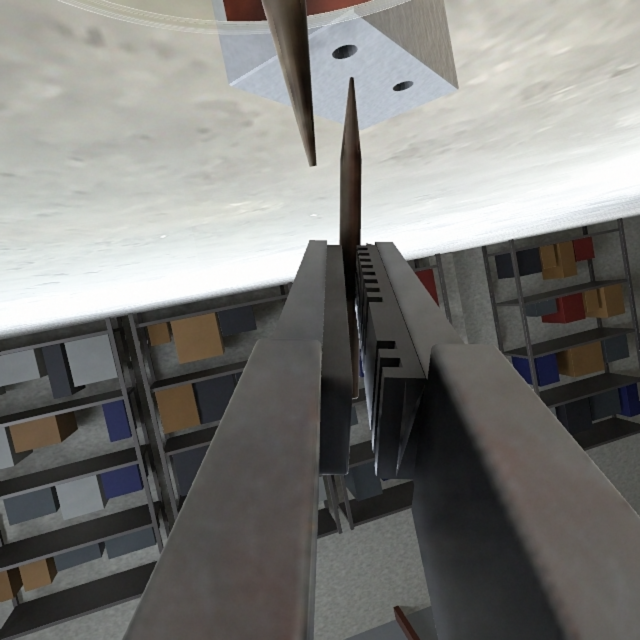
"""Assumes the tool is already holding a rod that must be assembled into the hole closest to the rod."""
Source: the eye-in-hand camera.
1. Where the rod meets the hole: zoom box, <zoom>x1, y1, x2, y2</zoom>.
<zoom>170, 0, 480, 310</zoom>
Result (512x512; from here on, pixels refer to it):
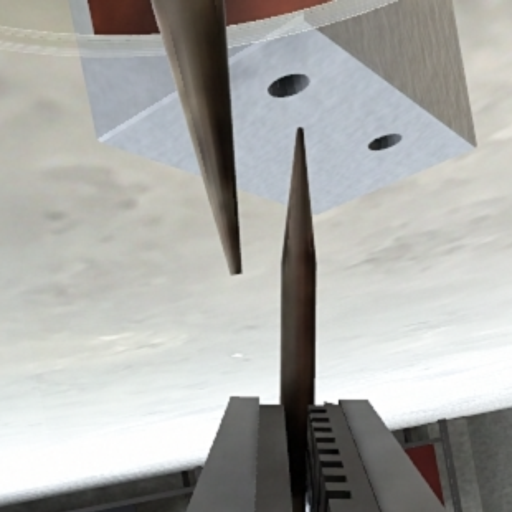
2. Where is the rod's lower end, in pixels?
(299, 128)
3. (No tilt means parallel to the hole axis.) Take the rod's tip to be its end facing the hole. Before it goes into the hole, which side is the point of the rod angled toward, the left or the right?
It's angled toward the right.
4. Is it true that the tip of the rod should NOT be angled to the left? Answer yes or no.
no
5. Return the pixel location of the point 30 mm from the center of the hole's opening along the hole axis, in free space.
(333, 324)
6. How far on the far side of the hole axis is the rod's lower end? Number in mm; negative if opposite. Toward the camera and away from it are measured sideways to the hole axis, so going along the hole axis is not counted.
-3.4
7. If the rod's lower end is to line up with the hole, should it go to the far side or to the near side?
Far side
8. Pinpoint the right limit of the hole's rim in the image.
(310, 79)
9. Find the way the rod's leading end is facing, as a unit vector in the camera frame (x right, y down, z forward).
[0.01, -1.00, -0.07]
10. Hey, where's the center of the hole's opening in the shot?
(288, 85)
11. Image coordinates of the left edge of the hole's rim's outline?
(267, 91)
